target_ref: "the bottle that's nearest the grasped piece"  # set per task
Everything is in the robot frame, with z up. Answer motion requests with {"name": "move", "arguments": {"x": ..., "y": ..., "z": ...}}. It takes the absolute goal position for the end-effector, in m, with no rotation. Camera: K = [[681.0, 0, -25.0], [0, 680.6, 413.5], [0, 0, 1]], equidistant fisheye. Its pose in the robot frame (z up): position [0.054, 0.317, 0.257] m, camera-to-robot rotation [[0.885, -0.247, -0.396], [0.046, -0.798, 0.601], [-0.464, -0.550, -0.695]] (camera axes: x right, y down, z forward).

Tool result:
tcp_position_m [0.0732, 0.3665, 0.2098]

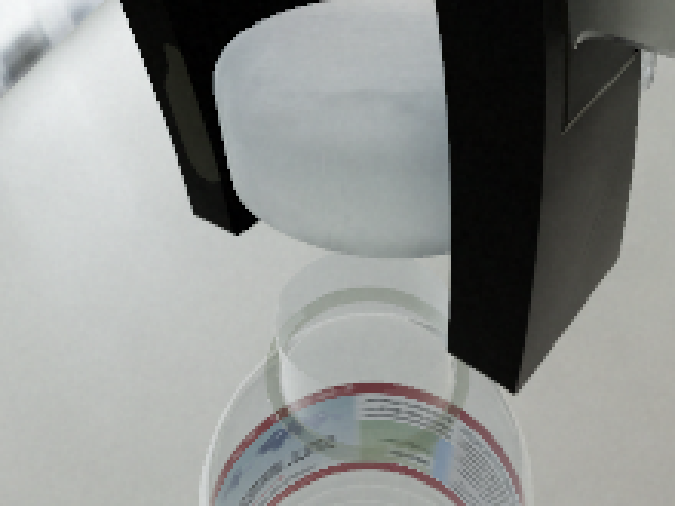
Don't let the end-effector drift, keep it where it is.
{"name": "move", "arguments": {"x": 0.0732, "y": 0.3665, "z": 0.2098}}
